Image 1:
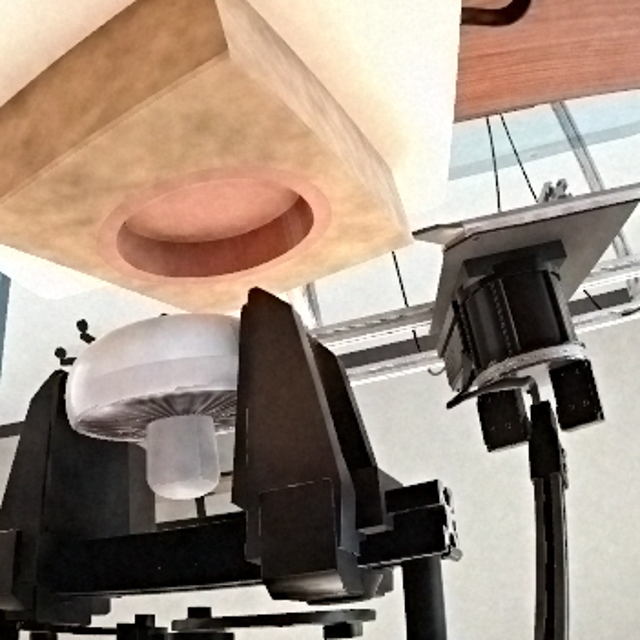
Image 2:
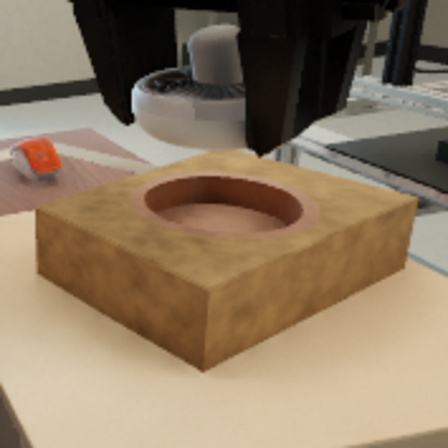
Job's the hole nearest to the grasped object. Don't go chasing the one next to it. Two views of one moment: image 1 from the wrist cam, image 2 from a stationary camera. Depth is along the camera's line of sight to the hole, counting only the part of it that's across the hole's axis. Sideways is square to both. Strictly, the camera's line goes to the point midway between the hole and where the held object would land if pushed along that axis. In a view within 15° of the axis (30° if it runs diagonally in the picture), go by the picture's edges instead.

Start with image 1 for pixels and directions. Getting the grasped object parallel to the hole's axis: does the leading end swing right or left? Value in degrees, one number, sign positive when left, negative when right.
0

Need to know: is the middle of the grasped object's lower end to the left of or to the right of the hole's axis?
Left

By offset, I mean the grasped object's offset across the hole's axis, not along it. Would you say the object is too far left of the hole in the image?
Yes

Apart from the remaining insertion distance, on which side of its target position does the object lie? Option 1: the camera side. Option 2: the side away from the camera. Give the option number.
1
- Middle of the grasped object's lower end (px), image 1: (174, 340)
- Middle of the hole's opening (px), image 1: (216, 235)
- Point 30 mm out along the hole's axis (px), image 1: (236, 353)
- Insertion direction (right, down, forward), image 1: [-0.12, -0.94, 0.31]
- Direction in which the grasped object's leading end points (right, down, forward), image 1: [-0.11, -0.94, 0.33]
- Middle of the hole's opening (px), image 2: (220, 201)
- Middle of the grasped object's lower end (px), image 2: (214, 135)
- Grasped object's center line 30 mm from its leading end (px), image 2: (219, 35)
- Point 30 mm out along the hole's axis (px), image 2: (227, 114)
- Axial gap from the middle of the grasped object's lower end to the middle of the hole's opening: 27.6 mm
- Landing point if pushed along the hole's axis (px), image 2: (207, 218)
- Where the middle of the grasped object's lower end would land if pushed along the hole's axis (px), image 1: (159, 226)

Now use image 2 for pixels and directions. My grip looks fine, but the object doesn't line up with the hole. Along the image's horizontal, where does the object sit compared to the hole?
To the left of it.

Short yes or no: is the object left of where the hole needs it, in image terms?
Yes
